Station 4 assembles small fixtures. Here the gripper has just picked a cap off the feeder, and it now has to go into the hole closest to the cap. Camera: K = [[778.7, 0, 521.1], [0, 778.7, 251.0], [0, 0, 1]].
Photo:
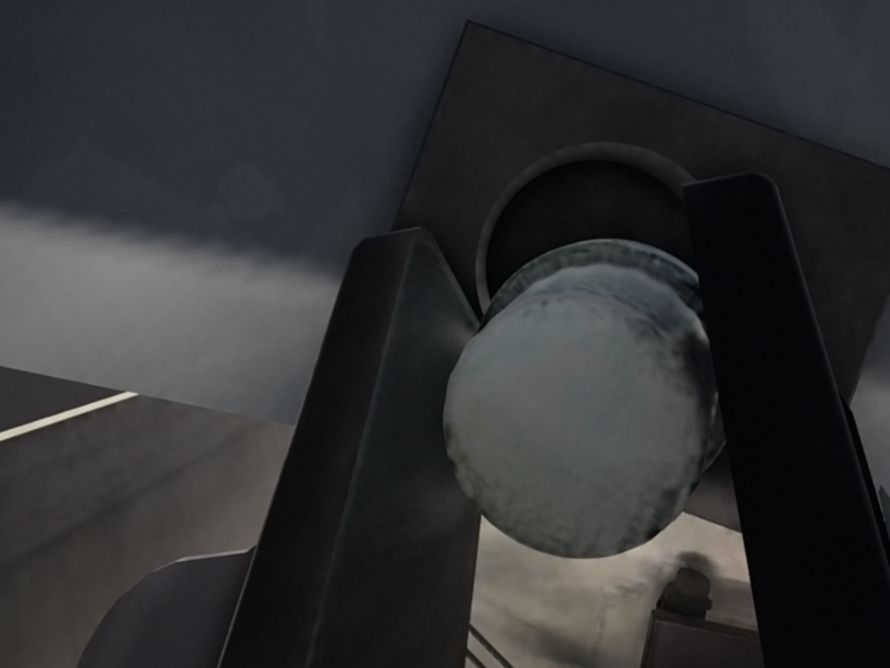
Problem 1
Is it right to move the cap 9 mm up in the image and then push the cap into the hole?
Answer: No. Tilt the cap's tail end 12° right and 4° up in the image, pivoting on its leading end. Then make that move, and slide it straight in.
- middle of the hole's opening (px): (604, 270)
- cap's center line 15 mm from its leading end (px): (588, 397)
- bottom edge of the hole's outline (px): (604, 399)
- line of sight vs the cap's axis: 13°
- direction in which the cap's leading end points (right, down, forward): [0.23, -0.06, 0.97]
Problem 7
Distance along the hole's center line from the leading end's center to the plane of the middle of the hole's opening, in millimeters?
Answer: Hard to tell from nearly end-on: about 3 to 14 mm. A side view would help.
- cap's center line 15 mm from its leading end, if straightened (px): (625, 385)
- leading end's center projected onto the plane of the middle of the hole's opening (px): (605, 356)
